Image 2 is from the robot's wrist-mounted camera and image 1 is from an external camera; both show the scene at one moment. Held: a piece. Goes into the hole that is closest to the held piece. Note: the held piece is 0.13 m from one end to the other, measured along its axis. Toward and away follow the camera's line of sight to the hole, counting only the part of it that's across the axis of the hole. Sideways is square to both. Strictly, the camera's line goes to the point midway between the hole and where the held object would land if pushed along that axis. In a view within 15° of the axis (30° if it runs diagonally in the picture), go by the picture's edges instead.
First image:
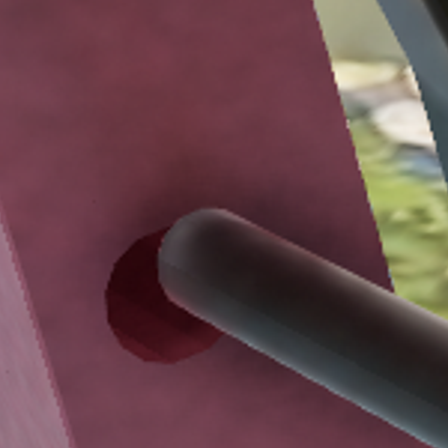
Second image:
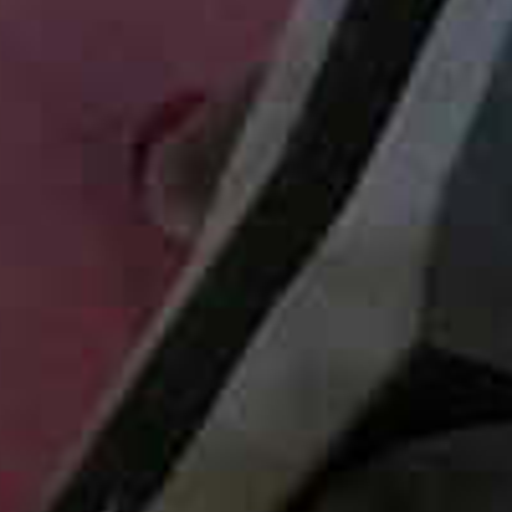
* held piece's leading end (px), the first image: (195, 254)
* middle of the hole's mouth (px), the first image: (173, 294)
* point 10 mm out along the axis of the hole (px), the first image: (241, 334)
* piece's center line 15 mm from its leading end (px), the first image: (305, 316)
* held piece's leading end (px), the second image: (188, 194)
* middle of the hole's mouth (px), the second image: (205, 163)
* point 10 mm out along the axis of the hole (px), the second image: (272, 113)
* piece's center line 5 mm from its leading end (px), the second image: (220, 168)
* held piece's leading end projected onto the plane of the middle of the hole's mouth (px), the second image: (176, 203)
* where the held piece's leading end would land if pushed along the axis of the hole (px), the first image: (183, 247)

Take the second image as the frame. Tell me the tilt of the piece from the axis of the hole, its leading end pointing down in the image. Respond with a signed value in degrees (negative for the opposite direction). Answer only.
1

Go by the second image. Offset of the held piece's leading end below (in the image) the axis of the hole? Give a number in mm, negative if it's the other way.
2.5

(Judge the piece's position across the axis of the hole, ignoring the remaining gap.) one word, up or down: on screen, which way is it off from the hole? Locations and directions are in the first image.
up

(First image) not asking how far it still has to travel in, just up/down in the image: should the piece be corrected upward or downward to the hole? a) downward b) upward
a
